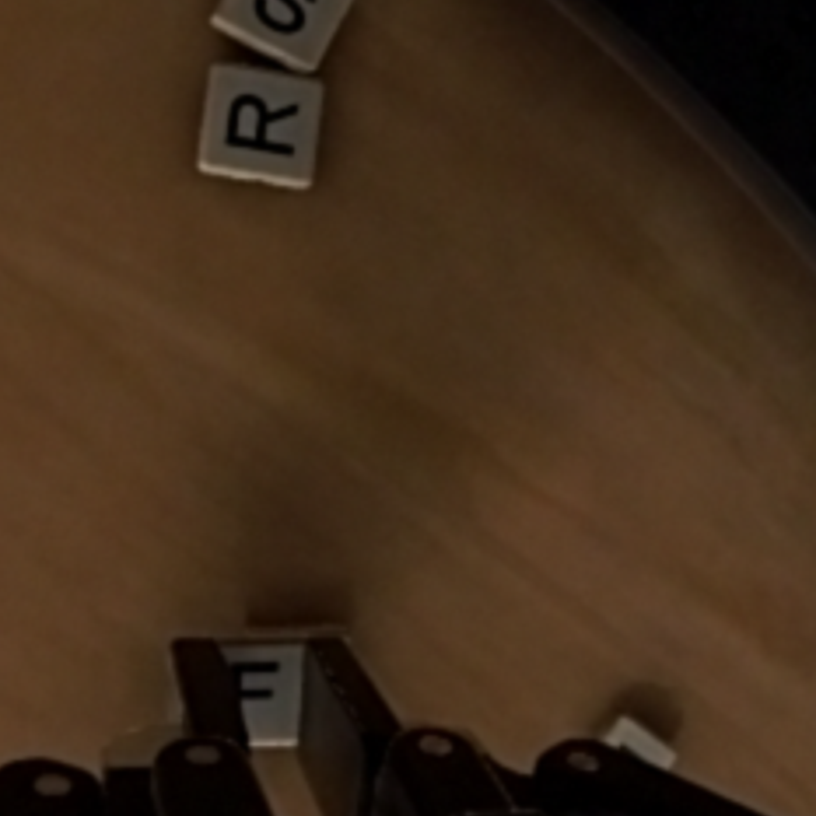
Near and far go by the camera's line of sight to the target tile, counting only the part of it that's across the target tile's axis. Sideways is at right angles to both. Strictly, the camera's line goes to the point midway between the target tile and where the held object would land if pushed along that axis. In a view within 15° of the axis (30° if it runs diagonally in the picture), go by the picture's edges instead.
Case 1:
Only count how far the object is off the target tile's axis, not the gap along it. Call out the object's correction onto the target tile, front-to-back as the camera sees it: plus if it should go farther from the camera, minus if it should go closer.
+7.1 mm

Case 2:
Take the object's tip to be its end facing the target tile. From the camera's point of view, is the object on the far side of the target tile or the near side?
The near side

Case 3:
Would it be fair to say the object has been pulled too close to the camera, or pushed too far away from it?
pulled

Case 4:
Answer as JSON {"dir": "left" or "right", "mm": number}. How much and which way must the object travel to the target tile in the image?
{"dir": "right", "mm": 7.2}
